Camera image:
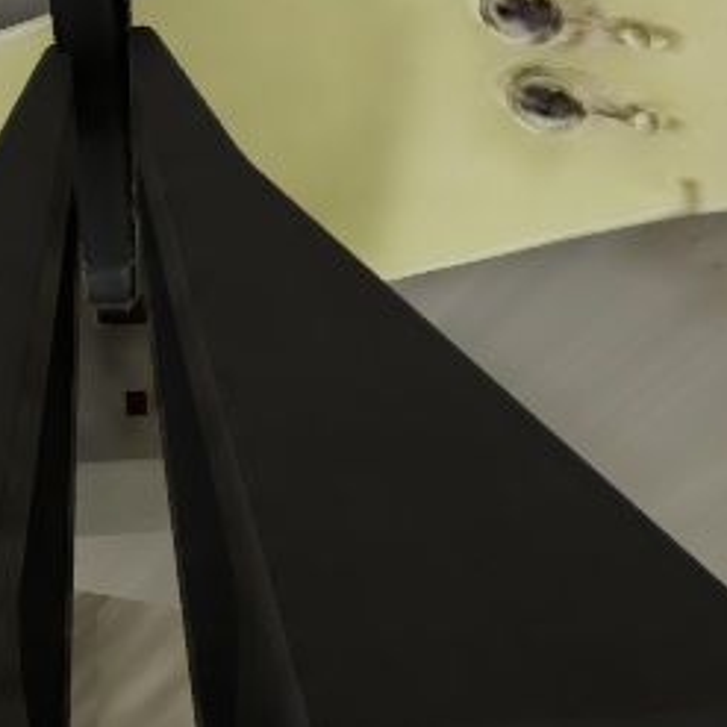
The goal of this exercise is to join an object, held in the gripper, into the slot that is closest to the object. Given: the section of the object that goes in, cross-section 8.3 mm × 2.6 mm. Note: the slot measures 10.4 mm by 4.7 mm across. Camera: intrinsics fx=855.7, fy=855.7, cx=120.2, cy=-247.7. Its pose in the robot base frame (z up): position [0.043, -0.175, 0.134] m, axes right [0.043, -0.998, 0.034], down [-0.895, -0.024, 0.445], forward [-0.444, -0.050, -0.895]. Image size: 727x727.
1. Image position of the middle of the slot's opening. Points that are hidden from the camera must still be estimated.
(129, 309)

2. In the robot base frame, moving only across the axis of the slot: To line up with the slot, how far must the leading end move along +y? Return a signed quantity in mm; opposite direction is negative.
-2.8

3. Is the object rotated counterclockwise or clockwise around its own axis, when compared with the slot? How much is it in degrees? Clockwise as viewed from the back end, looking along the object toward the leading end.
clockwise, 8°

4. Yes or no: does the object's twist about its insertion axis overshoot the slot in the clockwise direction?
Yes

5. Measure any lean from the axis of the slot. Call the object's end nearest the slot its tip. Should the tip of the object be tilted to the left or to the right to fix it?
The tip should be tilted to the left.

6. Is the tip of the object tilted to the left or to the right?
The tip is tilted to the right.

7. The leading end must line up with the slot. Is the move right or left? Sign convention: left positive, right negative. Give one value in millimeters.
-2.7

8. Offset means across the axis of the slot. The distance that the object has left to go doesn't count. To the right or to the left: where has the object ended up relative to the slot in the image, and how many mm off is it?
To the left, 2.7 mm

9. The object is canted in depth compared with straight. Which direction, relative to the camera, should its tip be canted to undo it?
Toward the camera

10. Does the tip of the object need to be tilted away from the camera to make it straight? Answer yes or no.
no

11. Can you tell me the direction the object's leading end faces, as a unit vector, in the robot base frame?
[-0.99, -0.07, -0.12]

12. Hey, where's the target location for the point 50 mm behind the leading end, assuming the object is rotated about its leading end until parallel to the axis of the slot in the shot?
(127, 87)

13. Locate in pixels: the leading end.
(112, 307)

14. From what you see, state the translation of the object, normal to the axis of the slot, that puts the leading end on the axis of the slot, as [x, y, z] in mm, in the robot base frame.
[0.0, -2.8, -0.7]

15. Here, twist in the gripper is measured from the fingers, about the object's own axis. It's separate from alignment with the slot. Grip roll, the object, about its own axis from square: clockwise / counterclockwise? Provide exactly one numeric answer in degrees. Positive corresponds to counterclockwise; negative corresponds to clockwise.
-8

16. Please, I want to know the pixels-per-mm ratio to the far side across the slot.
6.2

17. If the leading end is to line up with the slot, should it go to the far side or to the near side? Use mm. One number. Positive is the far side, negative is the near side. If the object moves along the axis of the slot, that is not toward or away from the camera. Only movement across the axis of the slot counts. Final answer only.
+1.0

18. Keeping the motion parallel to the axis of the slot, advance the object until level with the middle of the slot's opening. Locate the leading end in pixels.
(112, 314)
